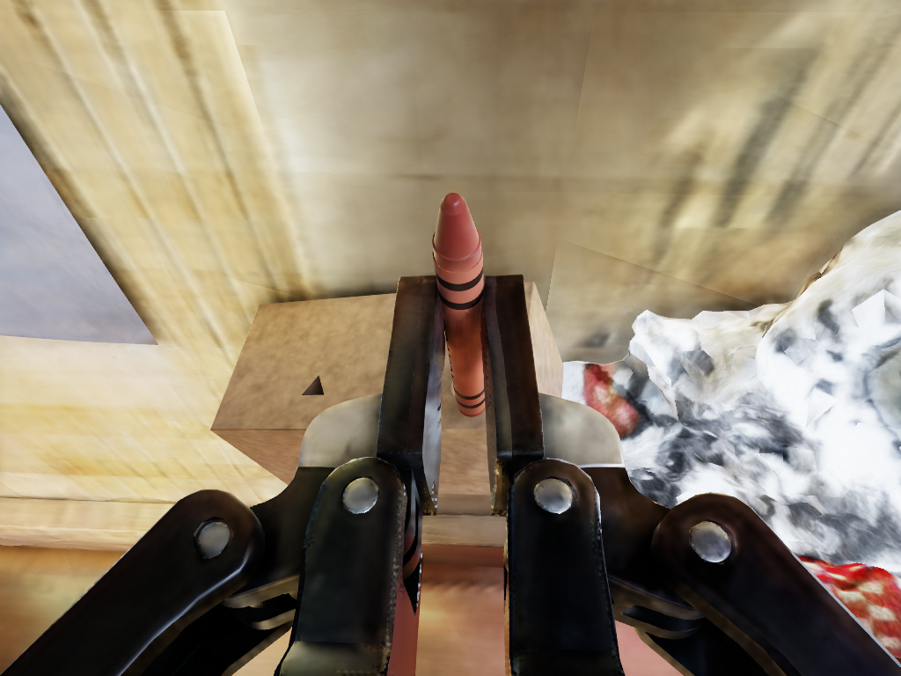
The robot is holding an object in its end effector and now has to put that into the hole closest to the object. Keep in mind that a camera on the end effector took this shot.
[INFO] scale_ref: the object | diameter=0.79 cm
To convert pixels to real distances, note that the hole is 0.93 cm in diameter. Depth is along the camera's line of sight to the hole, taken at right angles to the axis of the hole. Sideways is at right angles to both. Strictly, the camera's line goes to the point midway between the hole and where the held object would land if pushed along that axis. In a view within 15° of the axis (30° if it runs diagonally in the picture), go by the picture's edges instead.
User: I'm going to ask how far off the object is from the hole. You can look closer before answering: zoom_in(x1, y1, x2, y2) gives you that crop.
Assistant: zoom_in(350, 320, 520, 490)
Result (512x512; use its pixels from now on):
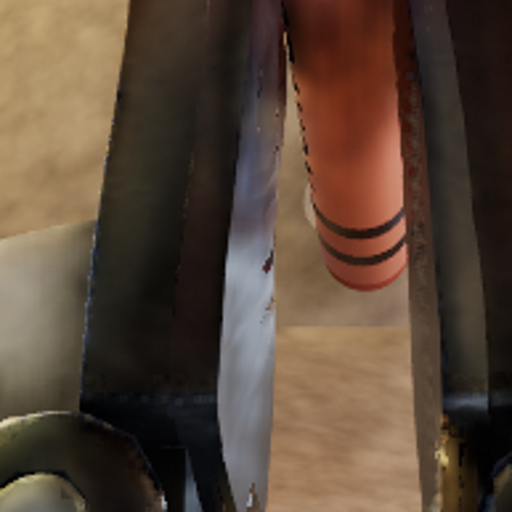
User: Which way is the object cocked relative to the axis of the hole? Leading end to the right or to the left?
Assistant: Left
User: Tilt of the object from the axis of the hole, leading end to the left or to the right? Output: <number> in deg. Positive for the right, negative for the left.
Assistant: -9
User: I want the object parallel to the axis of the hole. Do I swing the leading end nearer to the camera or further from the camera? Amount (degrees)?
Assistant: Nearer, 16 deg
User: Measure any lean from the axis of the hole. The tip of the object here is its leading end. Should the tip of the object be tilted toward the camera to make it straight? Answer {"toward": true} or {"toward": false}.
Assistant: {"toward": true}
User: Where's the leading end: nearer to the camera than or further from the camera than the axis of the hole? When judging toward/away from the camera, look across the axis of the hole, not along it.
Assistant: Nearer
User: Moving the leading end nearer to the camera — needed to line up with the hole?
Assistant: No
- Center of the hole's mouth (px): (352, 193)
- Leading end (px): (366, 252)
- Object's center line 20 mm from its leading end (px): (358, 166)
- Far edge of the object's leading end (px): (346, 216)
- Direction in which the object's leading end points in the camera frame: [0.06, 0.43, 0.90]
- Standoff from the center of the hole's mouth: 3.5 mm
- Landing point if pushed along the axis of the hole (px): (377, 270)
